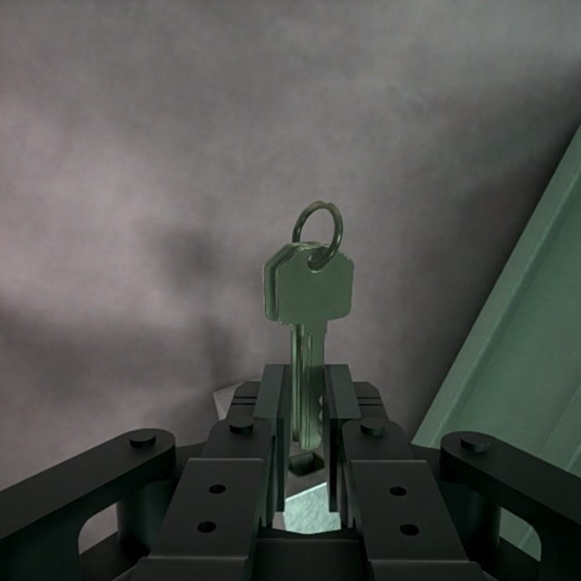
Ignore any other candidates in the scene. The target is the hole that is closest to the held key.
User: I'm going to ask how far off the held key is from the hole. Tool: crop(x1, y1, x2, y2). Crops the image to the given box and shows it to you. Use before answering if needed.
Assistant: crop(200, 340, 380, 520)
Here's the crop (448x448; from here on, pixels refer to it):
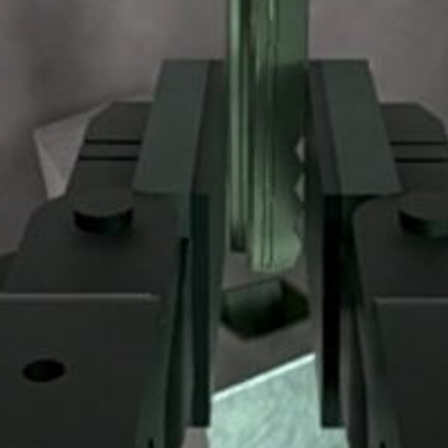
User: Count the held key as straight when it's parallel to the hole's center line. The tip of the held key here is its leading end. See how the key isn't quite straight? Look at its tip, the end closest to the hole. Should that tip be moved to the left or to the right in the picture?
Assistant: Right
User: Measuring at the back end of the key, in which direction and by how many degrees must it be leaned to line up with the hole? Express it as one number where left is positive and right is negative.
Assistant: +9°
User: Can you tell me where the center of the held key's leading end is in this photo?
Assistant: [260, 261]
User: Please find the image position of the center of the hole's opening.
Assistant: [260, 307]
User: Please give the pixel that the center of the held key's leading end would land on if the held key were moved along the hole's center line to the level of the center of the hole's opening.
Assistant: [266, 293]
